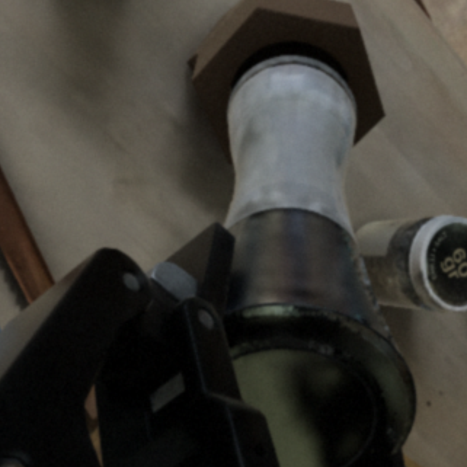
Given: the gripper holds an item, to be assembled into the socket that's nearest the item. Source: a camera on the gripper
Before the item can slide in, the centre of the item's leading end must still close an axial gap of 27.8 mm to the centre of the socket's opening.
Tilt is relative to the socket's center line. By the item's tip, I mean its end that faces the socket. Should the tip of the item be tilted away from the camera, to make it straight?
No
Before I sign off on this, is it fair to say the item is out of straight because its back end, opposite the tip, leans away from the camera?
No
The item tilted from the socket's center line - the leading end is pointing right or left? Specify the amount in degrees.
right, 2°
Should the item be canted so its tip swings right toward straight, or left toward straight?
Left
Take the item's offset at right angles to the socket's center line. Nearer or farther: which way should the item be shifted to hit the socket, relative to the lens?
Farther
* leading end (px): (292, 117)
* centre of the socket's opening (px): (291, 99)
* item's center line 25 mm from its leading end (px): (291, 138)
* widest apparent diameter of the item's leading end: 129 px
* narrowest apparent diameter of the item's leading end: 119 px
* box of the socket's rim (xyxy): [230, 41, 351, 152]
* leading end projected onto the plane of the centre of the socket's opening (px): (290, 94)
